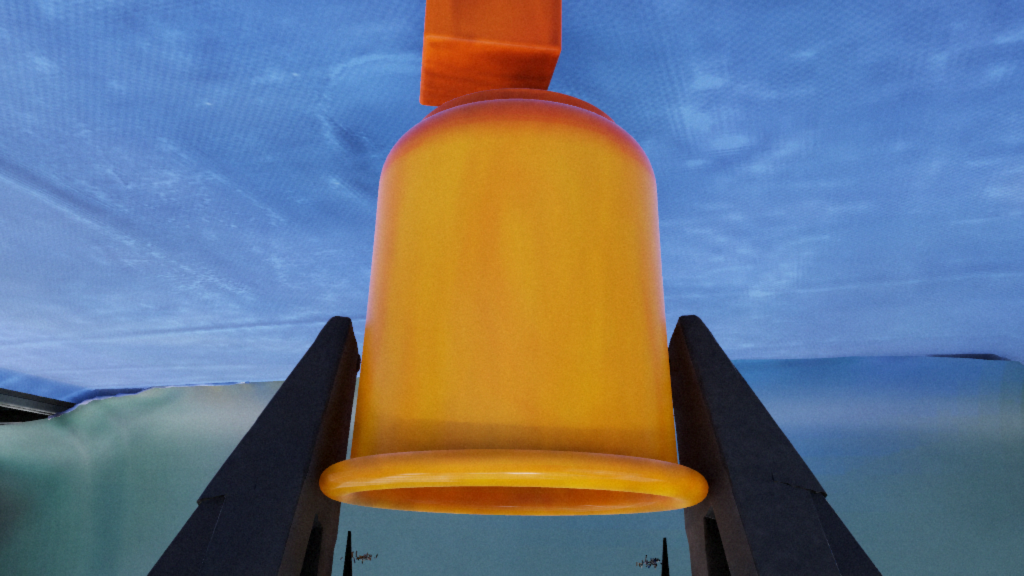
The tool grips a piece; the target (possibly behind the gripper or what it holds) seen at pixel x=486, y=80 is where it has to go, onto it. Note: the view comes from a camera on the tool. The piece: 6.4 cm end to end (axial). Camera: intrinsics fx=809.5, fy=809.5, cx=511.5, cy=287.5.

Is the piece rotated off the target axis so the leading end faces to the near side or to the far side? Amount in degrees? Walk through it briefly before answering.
If it were straight, the piece would be seen about 62° from end-on
It's seen about 61° from end-on
Its back end leans 62 - 61 = 1° to the near side, so its leading end points to the far side
=> far side, 1°
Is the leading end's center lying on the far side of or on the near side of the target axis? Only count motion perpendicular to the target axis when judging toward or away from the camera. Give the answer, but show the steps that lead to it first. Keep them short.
Leading end at (518, 145), target at (486, 80)
Gap along the axis ≈ 16.2 mm
Pushed straight on, it lands at (520, 68)
Its miss has a component of 13.2 px to the near side
Scale that way ≈ 2.87 px/mm
Offset = 13.2 / 2.87 = 4.6 mm
=> near side
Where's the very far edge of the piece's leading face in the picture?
(515, 191)
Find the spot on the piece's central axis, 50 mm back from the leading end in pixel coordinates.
(514, 415)
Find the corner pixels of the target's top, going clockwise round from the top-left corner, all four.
(422, 35), (563, 50), (539, 118), (417, 107)
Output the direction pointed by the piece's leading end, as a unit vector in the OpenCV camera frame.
[0.02, -0.94, 0.33]
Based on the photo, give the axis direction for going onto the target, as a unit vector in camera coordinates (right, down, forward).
[0.02, -0.95, 0.30]
